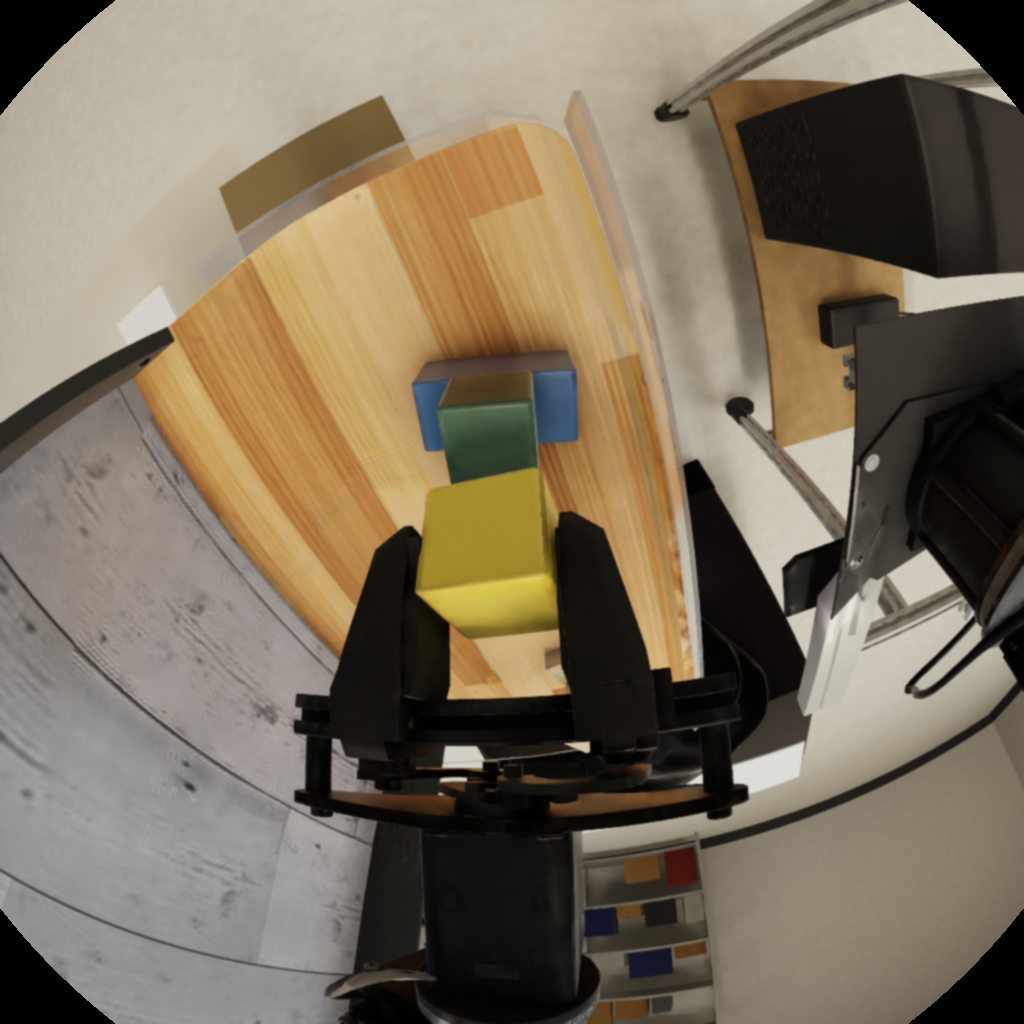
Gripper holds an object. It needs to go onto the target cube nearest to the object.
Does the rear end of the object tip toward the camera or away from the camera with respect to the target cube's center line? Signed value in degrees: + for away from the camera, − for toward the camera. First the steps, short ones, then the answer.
Leading end at (500, 511)
20 mm back along its center line: (499, 579)
If it were straight, that would be at (496, 563)
The difference has a component of 18.9 px away from the camera
At about 3.1 px/mm, that's 18.9 / 3.1 = 6.1 mm
Its rear end leans asin(6.1 / 20) = 18° that way, so its leading end points toward the camera
Final answer: +18

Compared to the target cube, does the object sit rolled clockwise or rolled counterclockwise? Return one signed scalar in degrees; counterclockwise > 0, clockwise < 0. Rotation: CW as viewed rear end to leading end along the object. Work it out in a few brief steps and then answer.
Across its leading end, its midline runs from (448, 521) to (555, 501)
Matched to the target cube, that would run from (444, 515) to (556, 508)
So it's rolled about 11° counterclockwise
Final answer: +11

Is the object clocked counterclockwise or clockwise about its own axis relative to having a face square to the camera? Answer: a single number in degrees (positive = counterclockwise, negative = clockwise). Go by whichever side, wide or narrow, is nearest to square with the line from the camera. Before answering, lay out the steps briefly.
Across its leading end, its midline runs from (448, 521) to (555, 501)
Square to the camera, that would run from (443, 511) to (556, 512)
So it's rolled about 18° counterclockwise
Final answer: +18

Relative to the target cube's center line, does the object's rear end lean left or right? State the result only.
right

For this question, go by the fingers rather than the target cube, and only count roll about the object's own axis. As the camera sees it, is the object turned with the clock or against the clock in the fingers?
against

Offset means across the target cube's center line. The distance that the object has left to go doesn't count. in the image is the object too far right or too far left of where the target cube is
too far right

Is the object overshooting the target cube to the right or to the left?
right

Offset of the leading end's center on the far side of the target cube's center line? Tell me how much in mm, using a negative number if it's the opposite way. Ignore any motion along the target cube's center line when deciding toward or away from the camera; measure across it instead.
+3.7
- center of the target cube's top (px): (489, 449)
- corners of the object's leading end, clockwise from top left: (424, 487), (541, 463), (566, 532), (468, 549)
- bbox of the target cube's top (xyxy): [434, 399, 539, 493]
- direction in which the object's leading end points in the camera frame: [-0.01, -0.81, 0.59]
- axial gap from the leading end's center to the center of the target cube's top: 27.0 mm
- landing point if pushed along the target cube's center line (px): (503, 461)
